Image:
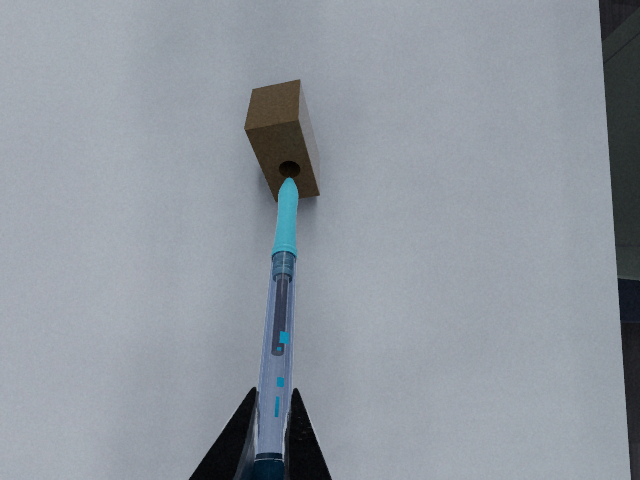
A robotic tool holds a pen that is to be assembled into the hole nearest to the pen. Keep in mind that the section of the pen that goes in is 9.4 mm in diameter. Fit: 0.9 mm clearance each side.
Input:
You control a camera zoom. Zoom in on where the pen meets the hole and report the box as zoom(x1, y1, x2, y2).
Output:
zoom(240, 120, 340, 220)
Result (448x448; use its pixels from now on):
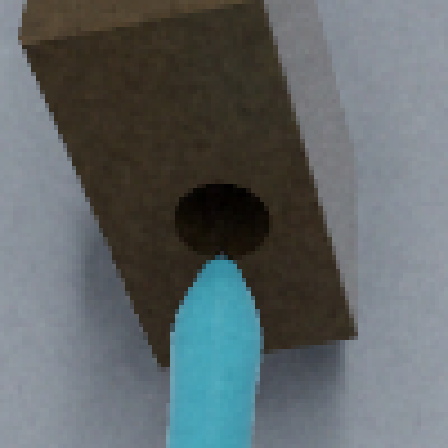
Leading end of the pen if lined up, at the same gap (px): (219, 258)
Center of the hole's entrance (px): (222, 221)
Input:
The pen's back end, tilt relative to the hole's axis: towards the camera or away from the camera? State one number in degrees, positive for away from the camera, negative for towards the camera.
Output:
-4
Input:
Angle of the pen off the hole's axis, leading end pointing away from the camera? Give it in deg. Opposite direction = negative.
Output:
4
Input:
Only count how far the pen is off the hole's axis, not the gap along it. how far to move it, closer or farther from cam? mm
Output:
farther, 1.9 mm
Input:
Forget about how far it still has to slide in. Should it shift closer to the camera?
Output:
No
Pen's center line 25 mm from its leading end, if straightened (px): (213, 407)
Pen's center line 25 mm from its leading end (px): (212, 394)
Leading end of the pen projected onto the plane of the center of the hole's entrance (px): (225, 208)
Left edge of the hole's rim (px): (173, 217)
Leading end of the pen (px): (223, 245)
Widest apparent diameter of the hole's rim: 98 px
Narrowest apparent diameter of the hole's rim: 76 px
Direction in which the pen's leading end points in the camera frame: [-0.02, -0.73, 0.68]
